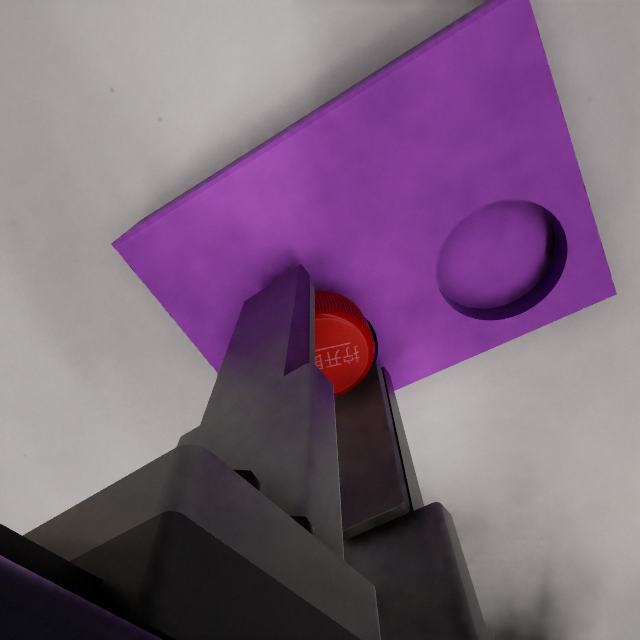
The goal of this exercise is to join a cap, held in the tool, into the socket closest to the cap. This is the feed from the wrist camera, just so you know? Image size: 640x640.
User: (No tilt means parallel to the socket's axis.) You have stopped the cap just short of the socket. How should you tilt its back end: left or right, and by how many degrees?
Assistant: Left, 8°
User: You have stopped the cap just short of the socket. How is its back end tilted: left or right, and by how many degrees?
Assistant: Right, 8°
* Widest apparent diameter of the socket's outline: 115 px
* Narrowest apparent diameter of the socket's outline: 97 px
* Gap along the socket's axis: 2.1 mm
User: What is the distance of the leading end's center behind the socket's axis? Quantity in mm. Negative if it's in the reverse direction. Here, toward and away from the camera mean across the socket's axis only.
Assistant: -6.4
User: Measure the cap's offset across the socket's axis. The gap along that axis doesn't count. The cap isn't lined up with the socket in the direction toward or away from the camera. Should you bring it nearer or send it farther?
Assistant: Farther
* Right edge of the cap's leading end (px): (367,334)
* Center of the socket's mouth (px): (320,350)
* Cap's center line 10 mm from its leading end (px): (321,353)
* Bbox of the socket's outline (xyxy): [262, 298, 378, 396]
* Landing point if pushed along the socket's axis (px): (317,332)
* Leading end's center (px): (317,336)
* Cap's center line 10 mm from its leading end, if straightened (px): (317,354)
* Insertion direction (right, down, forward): [0.01, -0.48, 0.88]
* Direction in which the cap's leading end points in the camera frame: [-0.12, -0.46, 0.88]
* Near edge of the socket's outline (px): (321,298)
